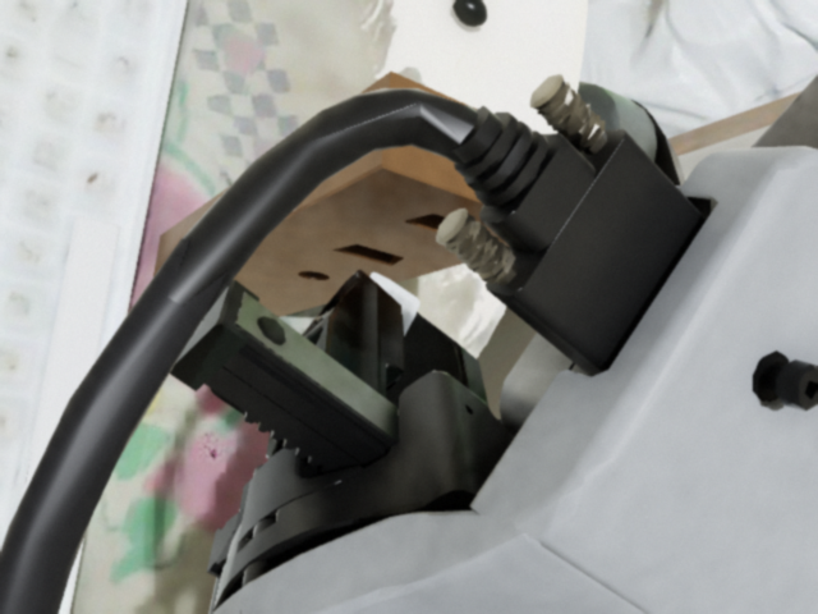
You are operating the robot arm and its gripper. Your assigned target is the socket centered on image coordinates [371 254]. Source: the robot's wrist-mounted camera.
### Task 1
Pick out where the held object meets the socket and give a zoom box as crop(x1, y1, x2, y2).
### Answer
crop(260, 100, 540, 380)
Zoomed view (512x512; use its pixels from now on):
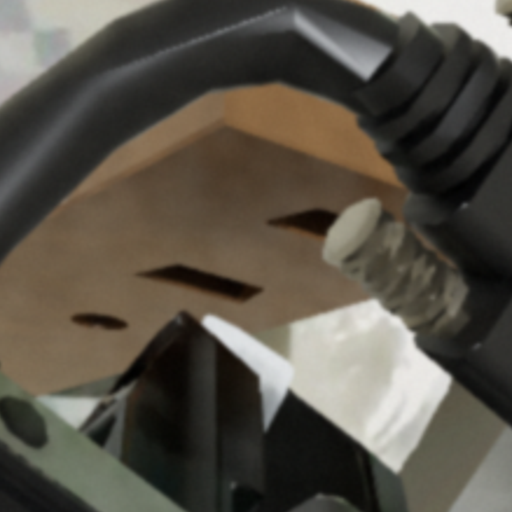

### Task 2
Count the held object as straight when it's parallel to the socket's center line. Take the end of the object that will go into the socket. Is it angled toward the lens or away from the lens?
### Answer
Away from the lens

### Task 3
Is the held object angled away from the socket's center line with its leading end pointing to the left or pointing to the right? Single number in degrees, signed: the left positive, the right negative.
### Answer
-19

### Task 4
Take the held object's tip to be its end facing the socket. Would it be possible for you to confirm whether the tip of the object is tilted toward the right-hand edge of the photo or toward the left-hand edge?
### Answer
It is tilted toward the right-hand edge.

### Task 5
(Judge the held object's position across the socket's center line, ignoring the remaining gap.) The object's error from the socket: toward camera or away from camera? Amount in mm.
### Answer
Toward camera, 11 mm.

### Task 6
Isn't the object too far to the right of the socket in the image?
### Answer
Yes
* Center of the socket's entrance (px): (205, 283)
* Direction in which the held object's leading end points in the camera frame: [0.41, -0.87, 0.26]

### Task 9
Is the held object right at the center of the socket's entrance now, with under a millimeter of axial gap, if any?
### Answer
No
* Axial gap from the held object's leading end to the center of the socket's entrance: 11 mm
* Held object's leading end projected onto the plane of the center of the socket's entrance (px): (265, 267)
